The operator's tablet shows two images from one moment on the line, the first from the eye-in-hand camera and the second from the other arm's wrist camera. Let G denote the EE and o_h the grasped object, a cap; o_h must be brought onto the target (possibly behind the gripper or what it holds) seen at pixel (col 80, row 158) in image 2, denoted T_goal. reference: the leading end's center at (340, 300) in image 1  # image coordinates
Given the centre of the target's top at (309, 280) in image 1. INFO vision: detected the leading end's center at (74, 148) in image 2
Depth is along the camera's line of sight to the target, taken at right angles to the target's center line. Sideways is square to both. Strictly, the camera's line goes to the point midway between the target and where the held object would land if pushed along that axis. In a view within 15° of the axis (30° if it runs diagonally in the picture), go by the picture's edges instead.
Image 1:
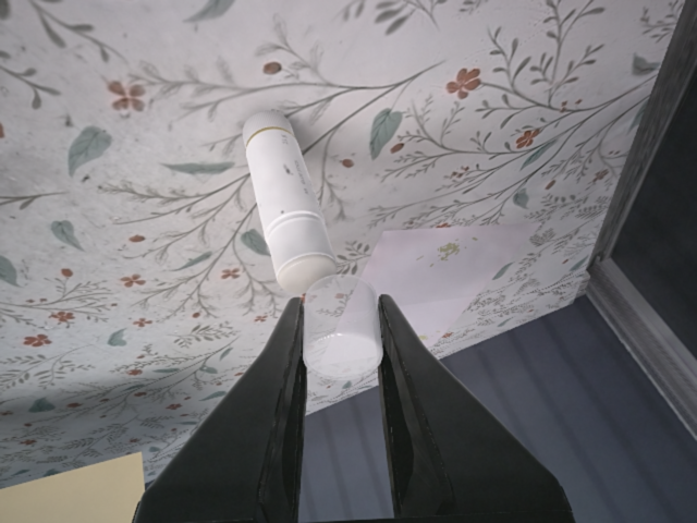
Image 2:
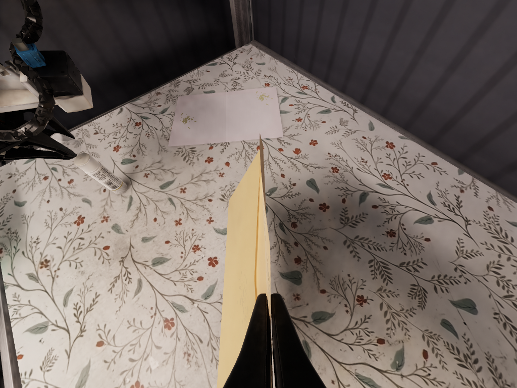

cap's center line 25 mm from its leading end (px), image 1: (343, 358)
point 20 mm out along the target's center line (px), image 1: (323, 328)
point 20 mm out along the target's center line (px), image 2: (68, 149)
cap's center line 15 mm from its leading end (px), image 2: (63, 144)
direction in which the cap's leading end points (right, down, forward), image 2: [0.21, 0.17, 0.96]
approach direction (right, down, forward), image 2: [0.06, 0.47, 0.88]
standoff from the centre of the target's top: 11 mm
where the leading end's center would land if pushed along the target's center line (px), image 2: (80, 153)
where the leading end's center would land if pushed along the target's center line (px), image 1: (332, 275)

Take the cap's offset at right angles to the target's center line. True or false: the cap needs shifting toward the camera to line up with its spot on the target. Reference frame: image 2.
True

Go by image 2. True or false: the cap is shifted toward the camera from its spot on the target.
False

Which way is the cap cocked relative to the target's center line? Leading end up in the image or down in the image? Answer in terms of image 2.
up

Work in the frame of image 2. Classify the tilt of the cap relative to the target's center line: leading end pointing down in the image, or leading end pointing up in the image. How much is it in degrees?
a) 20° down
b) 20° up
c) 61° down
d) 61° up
b

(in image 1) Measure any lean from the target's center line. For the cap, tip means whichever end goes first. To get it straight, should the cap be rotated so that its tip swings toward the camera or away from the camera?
Toward the camera

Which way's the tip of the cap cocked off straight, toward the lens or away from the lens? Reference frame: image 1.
Away

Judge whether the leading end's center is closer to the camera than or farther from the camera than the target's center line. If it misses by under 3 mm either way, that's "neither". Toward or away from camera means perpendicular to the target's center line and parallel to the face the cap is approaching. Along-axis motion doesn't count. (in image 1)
neither
